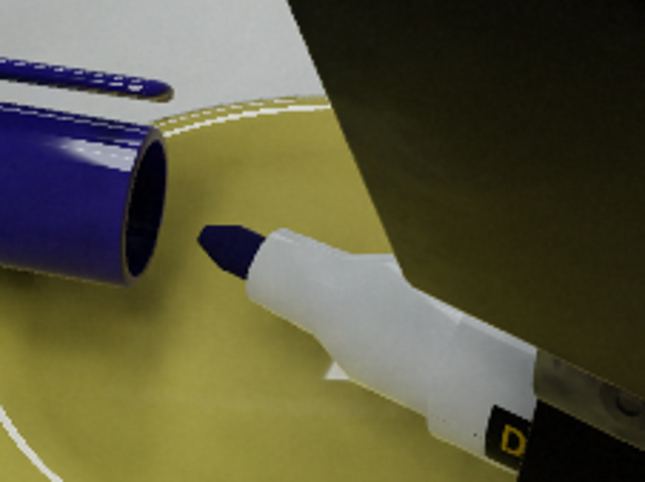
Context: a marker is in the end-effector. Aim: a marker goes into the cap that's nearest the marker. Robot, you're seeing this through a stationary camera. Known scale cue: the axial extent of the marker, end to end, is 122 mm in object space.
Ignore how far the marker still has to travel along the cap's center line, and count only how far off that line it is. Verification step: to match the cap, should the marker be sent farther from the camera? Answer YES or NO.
YES
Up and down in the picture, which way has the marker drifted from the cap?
Down
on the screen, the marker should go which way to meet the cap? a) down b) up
b
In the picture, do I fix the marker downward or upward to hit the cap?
Fix it upward in the picture.
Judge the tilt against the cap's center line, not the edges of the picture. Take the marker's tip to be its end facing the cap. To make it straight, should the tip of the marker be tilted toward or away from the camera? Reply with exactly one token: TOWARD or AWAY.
TOWARD
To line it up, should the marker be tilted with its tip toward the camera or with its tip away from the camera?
Tilt it 14.4° with its tip toward the camera.
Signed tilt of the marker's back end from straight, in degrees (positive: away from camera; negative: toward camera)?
-14.4°
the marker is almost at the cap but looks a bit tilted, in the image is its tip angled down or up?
its tip is angled up.
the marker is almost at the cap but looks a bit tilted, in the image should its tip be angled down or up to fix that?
its tip should be angled down.
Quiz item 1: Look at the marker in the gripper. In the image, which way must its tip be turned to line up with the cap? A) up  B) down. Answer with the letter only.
B
